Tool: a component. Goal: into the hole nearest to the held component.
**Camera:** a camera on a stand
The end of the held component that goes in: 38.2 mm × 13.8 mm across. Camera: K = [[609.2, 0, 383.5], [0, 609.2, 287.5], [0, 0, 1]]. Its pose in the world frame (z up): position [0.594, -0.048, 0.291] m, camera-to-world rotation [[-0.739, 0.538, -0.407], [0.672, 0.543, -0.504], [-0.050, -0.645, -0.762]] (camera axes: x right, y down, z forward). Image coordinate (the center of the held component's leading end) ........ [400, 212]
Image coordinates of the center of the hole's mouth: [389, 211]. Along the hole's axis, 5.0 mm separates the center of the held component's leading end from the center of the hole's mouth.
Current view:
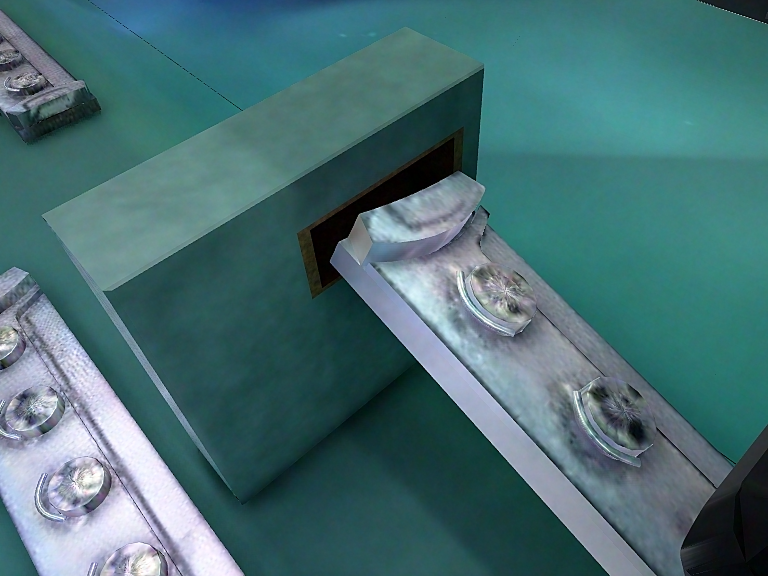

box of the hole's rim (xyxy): [309, 136, 454, 288]
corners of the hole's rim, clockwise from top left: [309, 230], [454, 136], [452, 196], [322, 288]
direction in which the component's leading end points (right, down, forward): [-0.65, -0.71, 0.26]
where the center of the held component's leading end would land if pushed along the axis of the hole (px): [385, 201]
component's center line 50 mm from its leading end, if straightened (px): [589, 344]

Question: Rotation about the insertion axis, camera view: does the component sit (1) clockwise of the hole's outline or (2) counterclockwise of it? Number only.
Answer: 1

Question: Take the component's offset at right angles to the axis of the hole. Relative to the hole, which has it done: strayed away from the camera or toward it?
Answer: toward

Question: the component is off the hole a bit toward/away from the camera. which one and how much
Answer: toward, 3 mm

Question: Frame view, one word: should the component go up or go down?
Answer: down

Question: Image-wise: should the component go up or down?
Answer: Down

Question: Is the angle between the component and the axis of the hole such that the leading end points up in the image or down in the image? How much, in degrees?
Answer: up, 10 degrees

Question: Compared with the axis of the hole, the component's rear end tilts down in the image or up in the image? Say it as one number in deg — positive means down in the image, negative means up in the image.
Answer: 10

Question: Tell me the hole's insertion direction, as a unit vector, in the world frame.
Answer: [0.00, -1.00, 0.00]

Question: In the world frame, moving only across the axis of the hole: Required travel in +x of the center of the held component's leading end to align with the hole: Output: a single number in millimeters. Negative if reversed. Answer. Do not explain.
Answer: -1

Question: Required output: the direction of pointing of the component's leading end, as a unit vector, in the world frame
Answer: [-0.01, -0.96, 0.29]

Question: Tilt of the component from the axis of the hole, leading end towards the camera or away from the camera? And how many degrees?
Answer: towards, 14 degrees

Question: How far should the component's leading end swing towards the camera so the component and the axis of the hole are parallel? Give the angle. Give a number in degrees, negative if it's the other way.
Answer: -14
